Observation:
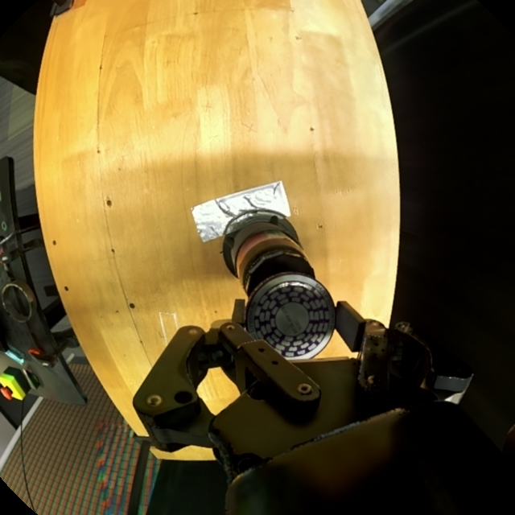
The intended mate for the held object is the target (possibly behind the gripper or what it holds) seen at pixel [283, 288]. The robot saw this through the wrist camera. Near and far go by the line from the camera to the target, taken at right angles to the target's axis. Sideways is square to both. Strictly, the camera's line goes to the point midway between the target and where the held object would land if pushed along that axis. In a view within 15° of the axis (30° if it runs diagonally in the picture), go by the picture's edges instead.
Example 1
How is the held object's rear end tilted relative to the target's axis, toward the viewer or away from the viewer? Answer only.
toward

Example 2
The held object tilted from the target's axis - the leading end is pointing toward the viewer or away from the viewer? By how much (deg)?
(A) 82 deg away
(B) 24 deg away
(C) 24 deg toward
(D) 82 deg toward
B

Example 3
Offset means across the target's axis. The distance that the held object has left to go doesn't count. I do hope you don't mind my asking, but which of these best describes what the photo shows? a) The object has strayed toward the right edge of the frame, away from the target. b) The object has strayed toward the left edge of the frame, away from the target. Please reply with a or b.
b

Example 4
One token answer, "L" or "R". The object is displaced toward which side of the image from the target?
L

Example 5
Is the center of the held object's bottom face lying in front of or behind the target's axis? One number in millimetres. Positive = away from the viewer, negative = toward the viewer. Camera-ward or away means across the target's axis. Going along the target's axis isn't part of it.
+8

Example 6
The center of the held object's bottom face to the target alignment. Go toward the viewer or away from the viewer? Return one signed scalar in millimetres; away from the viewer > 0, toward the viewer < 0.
-8

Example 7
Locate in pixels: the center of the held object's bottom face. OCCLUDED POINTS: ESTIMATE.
(290, 318)

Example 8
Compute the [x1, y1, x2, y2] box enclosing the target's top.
[247, 253, 317, 319]

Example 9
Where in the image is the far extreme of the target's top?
(296, 315)

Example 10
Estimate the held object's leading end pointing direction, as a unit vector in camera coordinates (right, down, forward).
[-0.06, 0.15, 0.99]

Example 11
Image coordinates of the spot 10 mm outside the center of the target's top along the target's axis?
(285, 293)

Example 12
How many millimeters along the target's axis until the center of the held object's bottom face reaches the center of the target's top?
32 mm

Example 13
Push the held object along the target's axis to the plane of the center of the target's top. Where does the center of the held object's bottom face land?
(281, 298)
